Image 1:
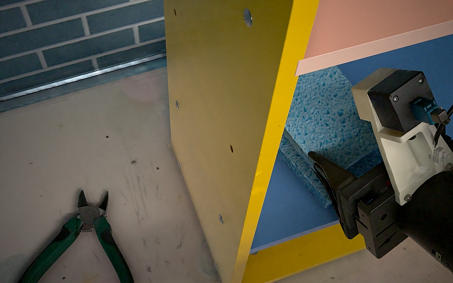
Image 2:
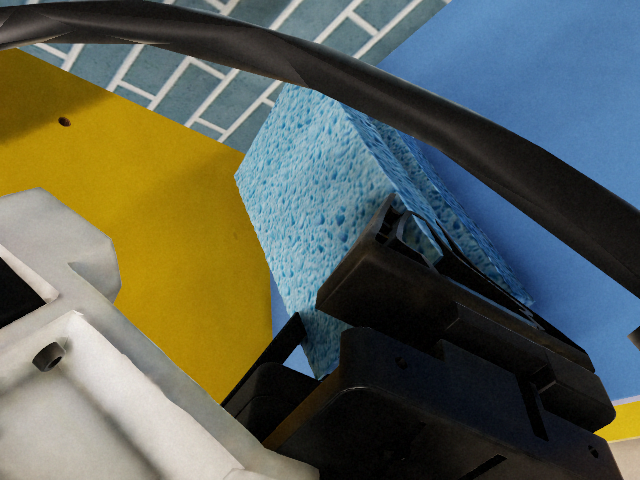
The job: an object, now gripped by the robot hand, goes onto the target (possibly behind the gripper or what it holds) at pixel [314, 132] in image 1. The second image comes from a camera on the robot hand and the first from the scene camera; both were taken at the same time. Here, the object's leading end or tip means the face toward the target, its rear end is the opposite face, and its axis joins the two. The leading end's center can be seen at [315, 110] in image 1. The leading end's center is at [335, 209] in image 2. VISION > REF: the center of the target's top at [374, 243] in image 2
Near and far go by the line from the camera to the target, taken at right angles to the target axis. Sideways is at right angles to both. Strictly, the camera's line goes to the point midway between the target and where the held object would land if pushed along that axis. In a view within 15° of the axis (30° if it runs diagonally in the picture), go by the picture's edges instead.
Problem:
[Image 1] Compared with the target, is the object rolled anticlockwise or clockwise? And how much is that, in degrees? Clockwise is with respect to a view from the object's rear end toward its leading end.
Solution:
clockwise, 2°

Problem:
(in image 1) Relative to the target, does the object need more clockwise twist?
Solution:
No.

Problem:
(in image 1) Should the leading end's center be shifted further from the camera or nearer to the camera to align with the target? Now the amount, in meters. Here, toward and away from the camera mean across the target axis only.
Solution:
nearer, 0.007 m

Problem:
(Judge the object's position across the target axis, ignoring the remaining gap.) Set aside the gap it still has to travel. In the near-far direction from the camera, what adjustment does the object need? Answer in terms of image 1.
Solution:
Move it nearer the camera.

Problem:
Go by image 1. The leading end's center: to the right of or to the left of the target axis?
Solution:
left

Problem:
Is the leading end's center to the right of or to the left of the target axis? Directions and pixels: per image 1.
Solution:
left

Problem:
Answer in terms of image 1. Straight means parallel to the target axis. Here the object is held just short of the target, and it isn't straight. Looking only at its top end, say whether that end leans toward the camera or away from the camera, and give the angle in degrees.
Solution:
Toward the camera, 11°

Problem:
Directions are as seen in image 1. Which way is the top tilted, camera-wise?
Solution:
Toward the camera.
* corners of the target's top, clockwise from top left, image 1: [242, 109], [302, 70], [389, 156], [328, 202]
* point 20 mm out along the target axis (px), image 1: [318, 121]
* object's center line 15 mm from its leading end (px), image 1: [317, 104]
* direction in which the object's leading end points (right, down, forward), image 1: [0.00, 0.33, 0.94]
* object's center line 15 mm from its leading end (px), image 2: [307, 205]
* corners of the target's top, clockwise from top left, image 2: [380, 107], [515, 292], [366, 412], [289, 214]
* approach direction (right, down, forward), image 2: [0.74, 0.27, 0.62]
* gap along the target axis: 0.023 m
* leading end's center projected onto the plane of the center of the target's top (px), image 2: [371, 225]
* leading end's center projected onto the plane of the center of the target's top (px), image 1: [310, 123]

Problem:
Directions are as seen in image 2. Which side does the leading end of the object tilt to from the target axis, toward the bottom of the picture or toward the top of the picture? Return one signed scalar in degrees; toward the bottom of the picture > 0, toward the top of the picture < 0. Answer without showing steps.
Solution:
-10

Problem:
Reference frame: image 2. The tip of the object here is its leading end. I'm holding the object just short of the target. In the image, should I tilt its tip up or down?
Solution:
Down
